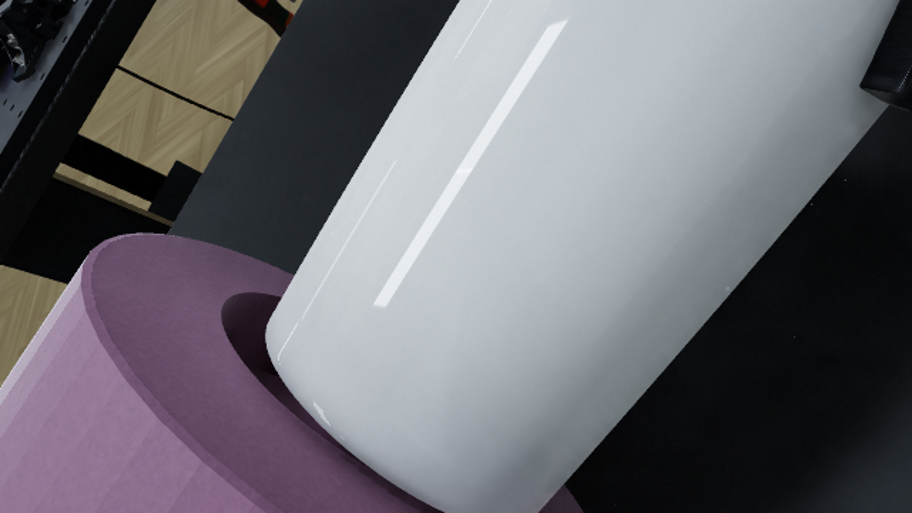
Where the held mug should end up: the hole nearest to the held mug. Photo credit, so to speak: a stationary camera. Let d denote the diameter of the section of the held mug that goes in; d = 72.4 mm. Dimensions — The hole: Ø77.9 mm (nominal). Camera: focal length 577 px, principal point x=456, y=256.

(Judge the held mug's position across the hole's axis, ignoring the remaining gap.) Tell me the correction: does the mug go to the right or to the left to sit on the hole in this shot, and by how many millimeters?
To the left, 7.8 millimeters

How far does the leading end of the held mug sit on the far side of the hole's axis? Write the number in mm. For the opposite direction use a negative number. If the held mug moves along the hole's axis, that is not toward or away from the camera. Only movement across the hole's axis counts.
-8.6

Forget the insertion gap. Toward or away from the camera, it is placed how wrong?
Too much toward the camera

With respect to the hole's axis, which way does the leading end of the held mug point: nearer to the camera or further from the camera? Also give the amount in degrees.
0 deg

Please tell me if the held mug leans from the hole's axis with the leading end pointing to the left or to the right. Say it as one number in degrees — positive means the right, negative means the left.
-1
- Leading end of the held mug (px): x=401, y=411
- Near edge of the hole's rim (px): x=330, y=442
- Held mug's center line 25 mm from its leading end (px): x=468, y=318
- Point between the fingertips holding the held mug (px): x=863, y=93
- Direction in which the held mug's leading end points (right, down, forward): [-0.58, 0.81, 0.04]
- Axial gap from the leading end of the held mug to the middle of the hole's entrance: 1.6 mm
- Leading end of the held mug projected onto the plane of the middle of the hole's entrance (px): x=397, y=417
